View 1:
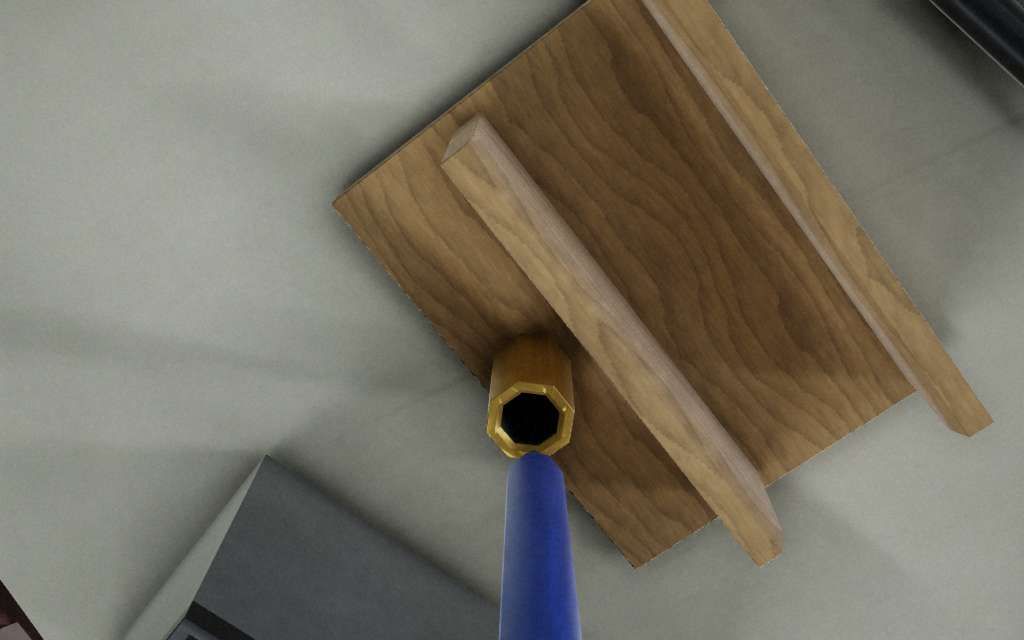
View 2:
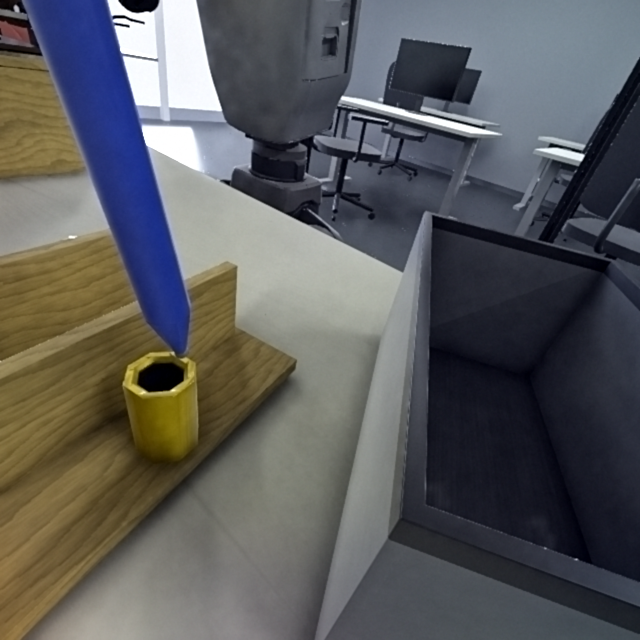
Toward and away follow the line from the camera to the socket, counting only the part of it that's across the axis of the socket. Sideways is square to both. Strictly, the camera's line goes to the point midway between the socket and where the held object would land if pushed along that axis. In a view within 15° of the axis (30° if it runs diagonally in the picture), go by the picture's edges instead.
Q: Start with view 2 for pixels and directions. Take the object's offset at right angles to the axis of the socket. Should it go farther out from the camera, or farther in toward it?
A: Farther in toward the camera, 1 mm.
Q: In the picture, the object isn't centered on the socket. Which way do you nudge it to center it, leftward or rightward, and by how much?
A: Leftward, 6 mm
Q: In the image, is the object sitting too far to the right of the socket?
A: Yes
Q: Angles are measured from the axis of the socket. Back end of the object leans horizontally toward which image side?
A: Left
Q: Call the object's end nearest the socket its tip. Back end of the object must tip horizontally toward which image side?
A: Right
